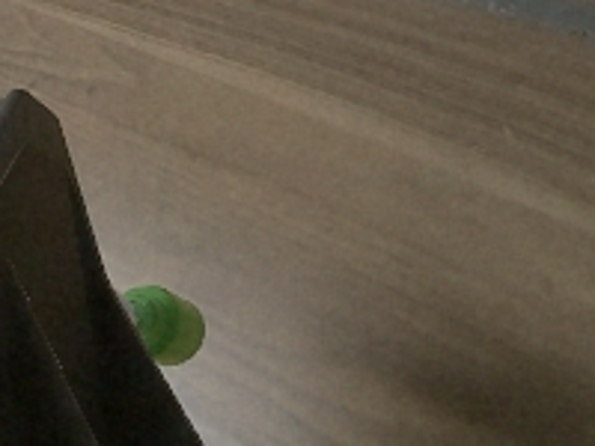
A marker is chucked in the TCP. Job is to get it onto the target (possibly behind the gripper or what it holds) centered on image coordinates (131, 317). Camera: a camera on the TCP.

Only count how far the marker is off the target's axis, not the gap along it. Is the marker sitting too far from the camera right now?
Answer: Yes
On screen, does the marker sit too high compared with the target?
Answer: No
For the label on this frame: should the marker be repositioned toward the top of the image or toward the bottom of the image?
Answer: Top
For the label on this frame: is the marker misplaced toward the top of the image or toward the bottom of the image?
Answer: Bottom
